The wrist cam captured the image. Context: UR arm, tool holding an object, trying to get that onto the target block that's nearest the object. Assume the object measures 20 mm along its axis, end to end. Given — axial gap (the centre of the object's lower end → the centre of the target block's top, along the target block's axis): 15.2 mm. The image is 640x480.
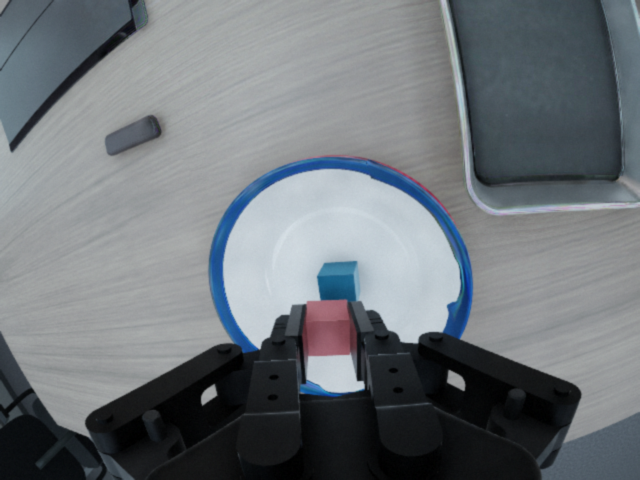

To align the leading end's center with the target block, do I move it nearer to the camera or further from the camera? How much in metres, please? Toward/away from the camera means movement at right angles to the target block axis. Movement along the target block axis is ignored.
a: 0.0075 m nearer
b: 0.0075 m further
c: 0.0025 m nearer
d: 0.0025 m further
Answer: a

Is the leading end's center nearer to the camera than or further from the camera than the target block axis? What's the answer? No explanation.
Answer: Further

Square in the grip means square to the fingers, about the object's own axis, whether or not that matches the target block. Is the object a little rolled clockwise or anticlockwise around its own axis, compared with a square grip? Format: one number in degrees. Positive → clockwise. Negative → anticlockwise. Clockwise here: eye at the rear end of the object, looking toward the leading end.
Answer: 1

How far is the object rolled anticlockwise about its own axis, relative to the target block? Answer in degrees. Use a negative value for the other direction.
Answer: -6

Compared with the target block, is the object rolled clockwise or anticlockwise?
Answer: Clockwise

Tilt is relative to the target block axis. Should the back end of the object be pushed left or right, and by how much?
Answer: Left, 11°

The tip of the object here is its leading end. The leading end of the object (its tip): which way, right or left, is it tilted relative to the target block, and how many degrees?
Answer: Left, 11°

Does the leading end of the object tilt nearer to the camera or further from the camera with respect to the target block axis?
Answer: Further

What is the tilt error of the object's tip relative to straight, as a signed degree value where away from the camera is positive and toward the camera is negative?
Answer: +4°

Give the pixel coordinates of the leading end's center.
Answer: (327, 317)

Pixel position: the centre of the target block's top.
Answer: (337, 292)

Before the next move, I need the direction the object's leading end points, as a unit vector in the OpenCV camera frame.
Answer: [-0.01, -0.29, 0.96]

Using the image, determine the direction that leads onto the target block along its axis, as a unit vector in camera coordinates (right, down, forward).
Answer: [0.21, -0.30, 0.93]

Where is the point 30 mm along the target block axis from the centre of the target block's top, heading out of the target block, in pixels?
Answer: (326, 320)

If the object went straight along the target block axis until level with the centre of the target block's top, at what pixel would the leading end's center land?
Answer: (332, 303)
